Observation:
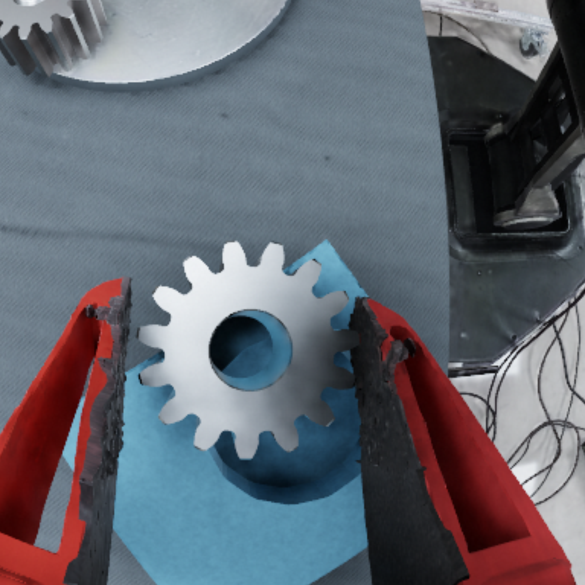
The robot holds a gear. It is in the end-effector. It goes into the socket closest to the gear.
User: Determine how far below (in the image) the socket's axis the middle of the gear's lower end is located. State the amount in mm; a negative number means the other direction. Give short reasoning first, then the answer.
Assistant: Leading end at x=240, y=346, socket at x=296, y=420
Gap along the axis ≈ 3.2 mm
Pushed straight in, it lands at x=240, y=346
Its miss has a component of 76.5 px up in the image
Scale that way ≈ 4.02 px/mm
Offset = 76.5 / 4.02 = 19.0 mm
Final answer: -19.0
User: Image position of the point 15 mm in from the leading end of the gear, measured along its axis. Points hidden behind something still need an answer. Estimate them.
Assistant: x=246, y=348
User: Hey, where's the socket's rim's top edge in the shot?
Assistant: x=295, y=332
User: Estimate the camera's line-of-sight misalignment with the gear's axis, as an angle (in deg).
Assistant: 4
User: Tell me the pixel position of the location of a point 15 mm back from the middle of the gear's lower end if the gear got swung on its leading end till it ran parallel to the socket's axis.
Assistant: x=244, y=348
